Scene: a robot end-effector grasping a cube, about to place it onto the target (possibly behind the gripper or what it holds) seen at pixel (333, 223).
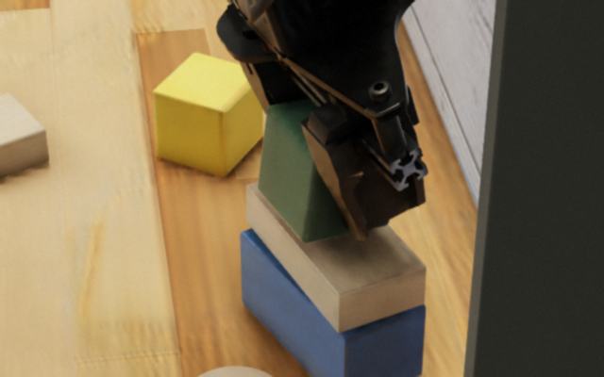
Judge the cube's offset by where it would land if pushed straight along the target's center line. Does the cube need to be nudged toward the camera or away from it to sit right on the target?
Away from it
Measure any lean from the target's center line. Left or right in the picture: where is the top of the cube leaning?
Right
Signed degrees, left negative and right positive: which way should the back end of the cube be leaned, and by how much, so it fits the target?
-6°
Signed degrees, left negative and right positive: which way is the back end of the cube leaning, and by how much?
+6°
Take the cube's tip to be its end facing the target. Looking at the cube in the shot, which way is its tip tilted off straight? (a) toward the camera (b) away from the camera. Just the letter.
a
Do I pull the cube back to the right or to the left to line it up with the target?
right
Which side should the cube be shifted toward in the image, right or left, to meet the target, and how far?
Right, 3.5 mm
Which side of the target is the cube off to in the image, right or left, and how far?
Left, 3.5 mm
